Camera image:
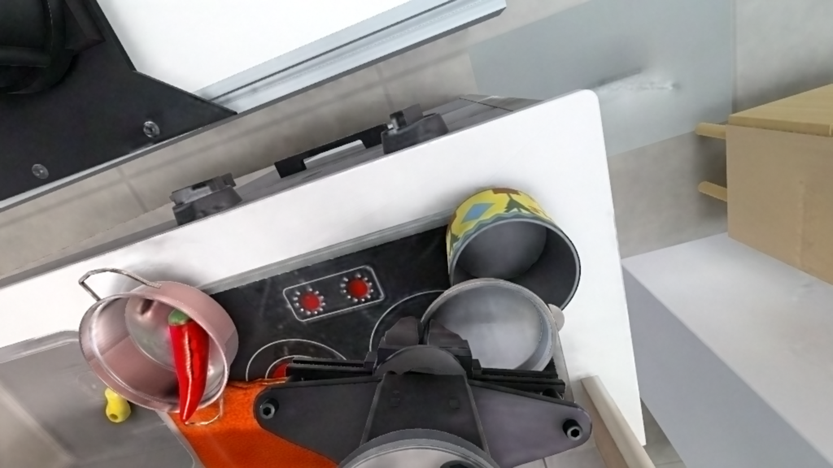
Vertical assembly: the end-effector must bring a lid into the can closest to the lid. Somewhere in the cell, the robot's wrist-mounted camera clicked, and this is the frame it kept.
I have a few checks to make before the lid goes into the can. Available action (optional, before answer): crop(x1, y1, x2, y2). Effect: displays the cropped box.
crop(350, 160, 630, 440)
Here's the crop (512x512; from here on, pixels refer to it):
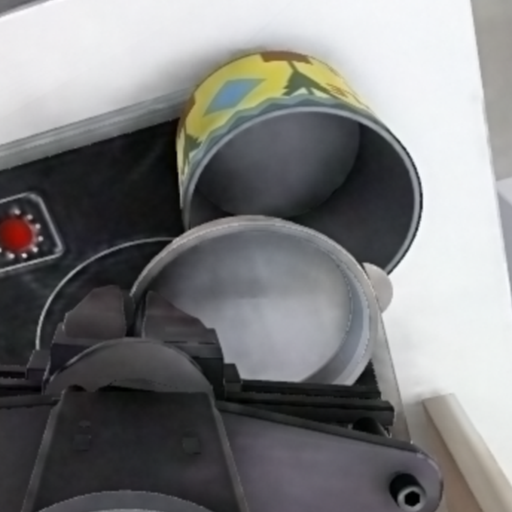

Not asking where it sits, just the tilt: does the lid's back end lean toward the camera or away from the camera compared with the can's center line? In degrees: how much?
0.1 deg toward

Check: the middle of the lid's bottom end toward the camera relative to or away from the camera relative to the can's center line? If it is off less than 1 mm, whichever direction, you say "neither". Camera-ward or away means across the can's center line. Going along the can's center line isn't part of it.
away

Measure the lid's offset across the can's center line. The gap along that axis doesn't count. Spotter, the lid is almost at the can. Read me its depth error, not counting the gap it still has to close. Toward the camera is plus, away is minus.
-18.6 mm
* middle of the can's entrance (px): (300, 215)
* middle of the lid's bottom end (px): (244, 309)
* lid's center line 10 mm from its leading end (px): (250, 333)
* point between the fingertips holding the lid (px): (133, 329)
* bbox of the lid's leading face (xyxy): [137, 214, 354, 392]
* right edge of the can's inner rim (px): (413, 186)
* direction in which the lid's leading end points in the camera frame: [0.04, -0.37, 0.93]
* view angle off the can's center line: 31.5 deg

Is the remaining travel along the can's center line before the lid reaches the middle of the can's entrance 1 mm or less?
no
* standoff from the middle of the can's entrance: 8.6 mm
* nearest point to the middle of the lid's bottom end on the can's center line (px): (307, 232)
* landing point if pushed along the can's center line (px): (241, 290)
